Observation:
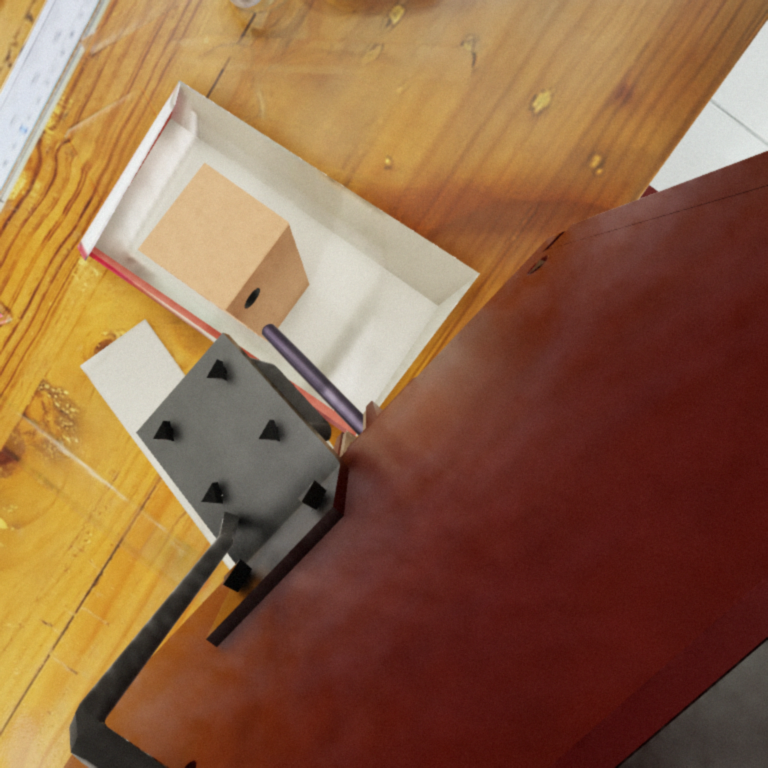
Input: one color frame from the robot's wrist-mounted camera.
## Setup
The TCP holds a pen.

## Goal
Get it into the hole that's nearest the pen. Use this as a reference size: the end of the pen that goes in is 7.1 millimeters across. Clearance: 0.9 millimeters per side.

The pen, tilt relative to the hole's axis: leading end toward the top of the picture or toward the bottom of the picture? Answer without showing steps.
up
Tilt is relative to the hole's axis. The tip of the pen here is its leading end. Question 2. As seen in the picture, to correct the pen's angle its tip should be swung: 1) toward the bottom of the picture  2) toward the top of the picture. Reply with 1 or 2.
1
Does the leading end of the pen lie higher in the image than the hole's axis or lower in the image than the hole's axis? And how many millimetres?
6.8 mm lower
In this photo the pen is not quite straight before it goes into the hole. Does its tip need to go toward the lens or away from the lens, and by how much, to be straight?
Toward the lens, 14°
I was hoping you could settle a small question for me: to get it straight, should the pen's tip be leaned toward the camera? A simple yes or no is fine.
Yes
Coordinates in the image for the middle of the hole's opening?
(252, 298)
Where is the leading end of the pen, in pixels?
(266, 328)
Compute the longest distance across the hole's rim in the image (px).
21
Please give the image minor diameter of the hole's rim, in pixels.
7
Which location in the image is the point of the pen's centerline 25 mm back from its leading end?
(306, 368)
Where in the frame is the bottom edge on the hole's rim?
(246, 307)
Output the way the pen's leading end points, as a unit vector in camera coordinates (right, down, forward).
[-0.70, -0.69, 0.21]
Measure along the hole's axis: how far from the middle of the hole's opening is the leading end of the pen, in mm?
11.9 mm
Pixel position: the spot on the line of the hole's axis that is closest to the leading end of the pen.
(276, 314)
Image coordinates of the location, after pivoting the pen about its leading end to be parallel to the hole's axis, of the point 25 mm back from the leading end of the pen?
(316, 362)
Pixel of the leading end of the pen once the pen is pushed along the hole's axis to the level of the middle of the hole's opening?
(242, 311)
